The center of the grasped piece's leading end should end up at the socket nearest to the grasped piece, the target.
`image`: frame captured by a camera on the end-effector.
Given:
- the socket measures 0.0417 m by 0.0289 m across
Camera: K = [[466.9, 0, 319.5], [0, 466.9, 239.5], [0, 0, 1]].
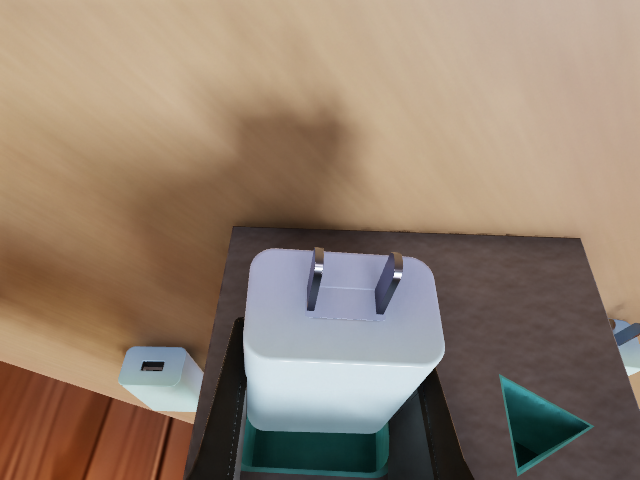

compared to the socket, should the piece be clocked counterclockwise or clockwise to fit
clockwise
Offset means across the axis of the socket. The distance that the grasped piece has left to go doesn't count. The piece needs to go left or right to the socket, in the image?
Left
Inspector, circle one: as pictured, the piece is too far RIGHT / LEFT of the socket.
Right
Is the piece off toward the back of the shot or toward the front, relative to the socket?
Toward the back
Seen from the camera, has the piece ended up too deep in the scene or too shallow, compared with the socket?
Too deep
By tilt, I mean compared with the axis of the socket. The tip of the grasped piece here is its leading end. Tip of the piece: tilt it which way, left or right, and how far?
7° to the right
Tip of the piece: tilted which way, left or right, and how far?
7° to the left
